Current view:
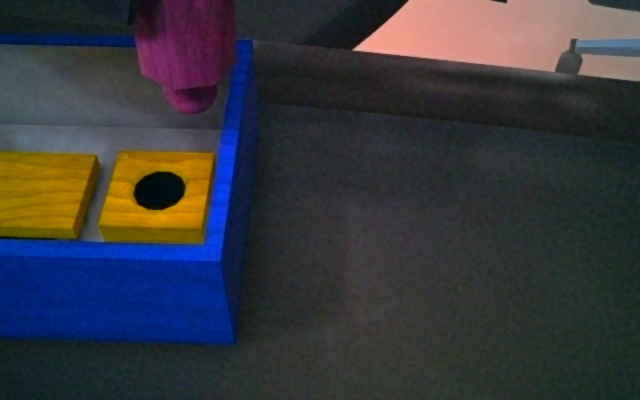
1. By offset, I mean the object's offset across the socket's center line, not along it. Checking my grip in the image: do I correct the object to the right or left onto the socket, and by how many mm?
Left, 10.3 mm
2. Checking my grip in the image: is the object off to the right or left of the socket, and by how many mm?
Right, 10.3 mm
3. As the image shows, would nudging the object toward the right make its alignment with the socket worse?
Yes
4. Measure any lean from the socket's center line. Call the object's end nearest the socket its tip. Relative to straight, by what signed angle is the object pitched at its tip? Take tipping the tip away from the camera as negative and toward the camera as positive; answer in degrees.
-3°
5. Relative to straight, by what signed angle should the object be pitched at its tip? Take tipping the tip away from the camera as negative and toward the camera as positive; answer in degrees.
+3°
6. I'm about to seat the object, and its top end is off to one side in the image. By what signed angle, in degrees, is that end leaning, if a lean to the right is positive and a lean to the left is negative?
2°
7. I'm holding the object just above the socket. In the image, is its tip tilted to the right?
No
